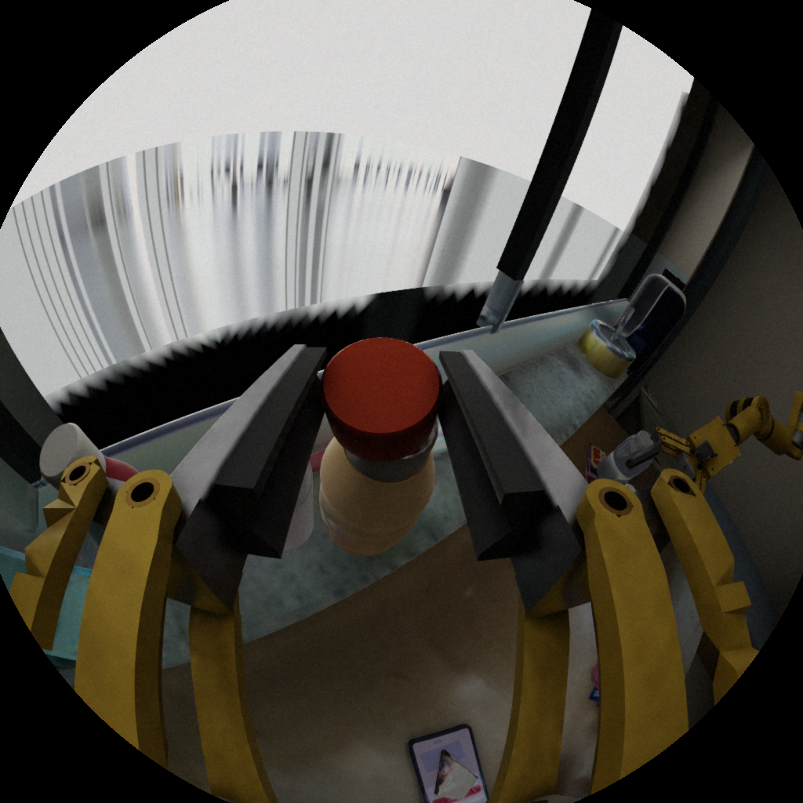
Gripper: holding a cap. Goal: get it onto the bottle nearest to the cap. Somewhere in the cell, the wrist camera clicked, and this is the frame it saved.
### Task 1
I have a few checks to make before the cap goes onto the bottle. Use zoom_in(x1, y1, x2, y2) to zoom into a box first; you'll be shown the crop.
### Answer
zoom_in(260, 280, 500, 520)
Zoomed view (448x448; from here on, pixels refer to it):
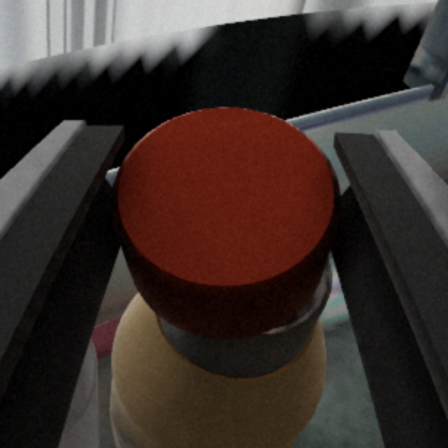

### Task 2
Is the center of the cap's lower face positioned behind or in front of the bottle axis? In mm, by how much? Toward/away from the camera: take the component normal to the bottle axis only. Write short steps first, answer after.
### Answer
Bottom at (226, 245), bottle at (250, 263)
Gap along the axis ≈ 5.0 mm
Pushed straight on, it lands at (222, 259)
Its miss has a component of 4.4 px toward the viewer
Scale that way ≈ 3.79 px/mm
Offset = 4.4 / 3.79 = 1.2 mm
Answer: 1.2 mm in front

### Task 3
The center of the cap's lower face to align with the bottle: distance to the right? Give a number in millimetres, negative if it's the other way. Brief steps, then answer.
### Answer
Bottom at (226, 245), bottle at (250, 263)
Gap along the axis ≈ 5.0 mm
Pushed straight on, it lands at (222, 259)
Its miss has a component of 27.0 px to the left
Scale that way ≈ 4.82 px/mm
Offset = 27.0 / 4.82 = 5.6 mm
Answer: +5.6

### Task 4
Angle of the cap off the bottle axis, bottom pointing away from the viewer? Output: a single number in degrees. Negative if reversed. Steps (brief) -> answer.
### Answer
If it were straight, the cap would be seen about 39° from end-on
It's seen about 29° from end-on
Its rear end leans 39 - 29 = 10° toward the viewer, so its bottom points away from the viewer
Answer: +10

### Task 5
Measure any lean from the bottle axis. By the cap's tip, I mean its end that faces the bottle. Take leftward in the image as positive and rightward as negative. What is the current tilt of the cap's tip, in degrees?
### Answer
-7°

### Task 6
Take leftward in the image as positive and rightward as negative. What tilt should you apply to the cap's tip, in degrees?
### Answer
7°
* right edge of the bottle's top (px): (332, 286)
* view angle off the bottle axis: 38°
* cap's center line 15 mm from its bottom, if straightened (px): (240, 193)
